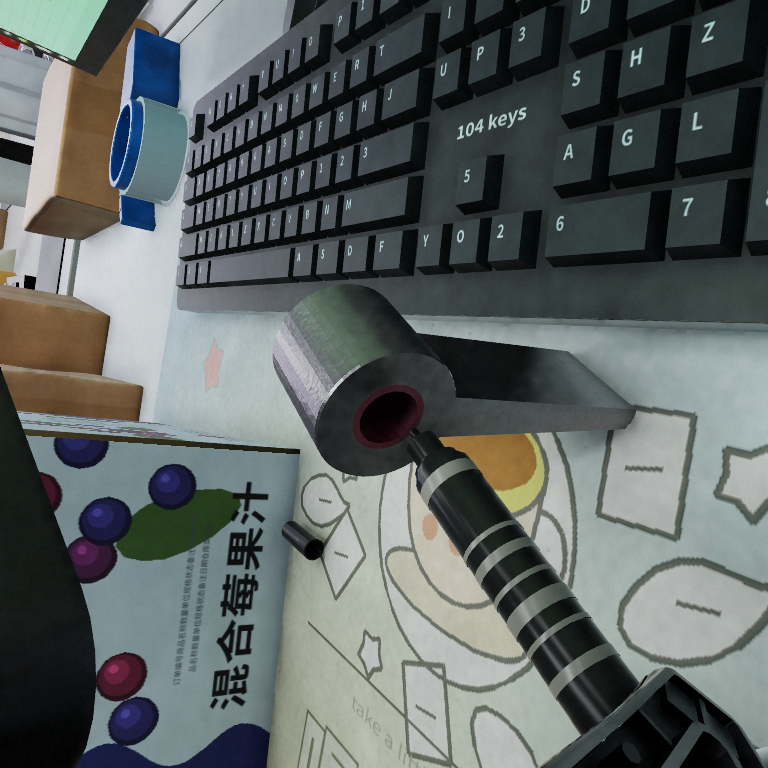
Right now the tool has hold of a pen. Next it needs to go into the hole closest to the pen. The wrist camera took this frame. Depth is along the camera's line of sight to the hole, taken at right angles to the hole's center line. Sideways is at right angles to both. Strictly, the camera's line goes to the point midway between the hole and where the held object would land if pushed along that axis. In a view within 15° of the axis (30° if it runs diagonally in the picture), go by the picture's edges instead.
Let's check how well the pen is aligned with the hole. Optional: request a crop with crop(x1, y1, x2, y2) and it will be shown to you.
crop(320, 300, 580, 560)
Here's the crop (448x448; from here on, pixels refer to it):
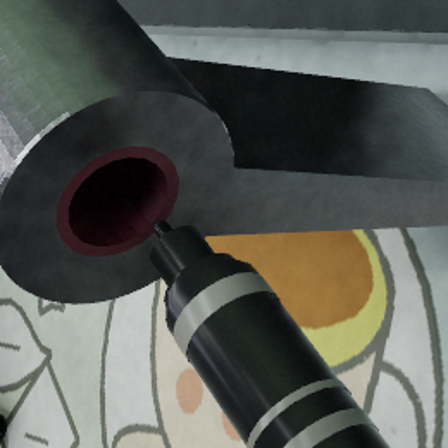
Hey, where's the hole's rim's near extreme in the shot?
[94, 170]
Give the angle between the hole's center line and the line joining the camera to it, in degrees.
45°
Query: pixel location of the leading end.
[158, 223]
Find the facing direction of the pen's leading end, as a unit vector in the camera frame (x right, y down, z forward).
[-0.46, -0.64, 0.62]
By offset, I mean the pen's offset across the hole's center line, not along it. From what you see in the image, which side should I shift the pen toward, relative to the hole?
The left
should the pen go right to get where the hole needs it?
no
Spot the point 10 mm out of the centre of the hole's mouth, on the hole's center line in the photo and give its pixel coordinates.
[153, 252]
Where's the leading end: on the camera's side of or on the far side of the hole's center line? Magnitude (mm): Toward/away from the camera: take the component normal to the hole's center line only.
far side, 4.2 mm
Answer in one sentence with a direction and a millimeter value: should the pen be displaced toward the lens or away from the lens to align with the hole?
It should be displaced 4.2 mm toward the lens.
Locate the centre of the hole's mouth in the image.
[118, 202]
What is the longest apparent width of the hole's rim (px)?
108 px
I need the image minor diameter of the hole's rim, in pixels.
76 px
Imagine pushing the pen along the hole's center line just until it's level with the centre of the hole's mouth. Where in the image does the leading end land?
[148, 210]
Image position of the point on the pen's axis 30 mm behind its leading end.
[291, 411]
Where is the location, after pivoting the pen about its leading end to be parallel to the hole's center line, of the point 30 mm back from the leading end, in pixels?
[281, 391]
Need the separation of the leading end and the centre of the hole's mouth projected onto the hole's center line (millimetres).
2.7 mm
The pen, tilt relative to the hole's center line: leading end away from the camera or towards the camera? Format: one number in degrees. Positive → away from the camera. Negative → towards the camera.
-9
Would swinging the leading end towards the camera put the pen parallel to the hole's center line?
no
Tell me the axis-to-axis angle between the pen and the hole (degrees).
9°
